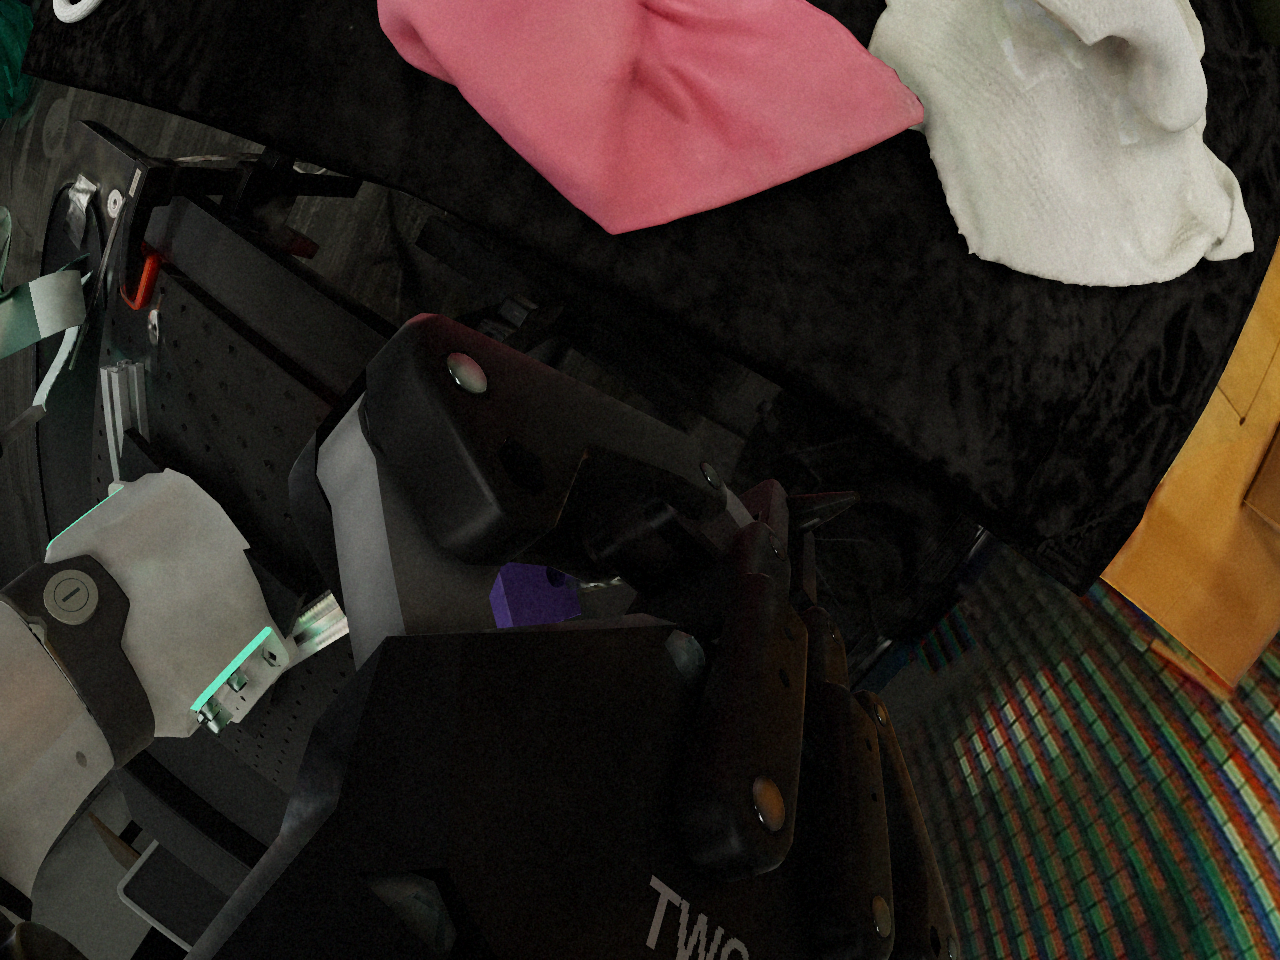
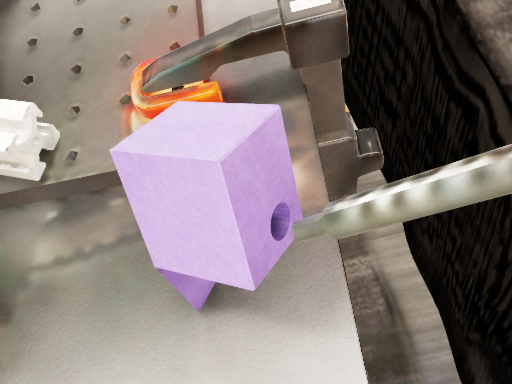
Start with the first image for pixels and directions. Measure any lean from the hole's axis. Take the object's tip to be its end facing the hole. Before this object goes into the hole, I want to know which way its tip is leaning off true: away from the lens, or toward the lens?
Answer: Away from the lens
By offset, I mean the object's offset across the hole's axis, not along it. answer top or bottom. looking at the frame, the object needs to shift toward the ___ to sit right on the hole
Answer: top
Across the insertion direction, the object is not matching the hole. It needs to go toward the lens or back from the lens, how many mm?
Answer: Back from the lens, 2 mm.
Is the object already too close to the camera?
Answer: Yes
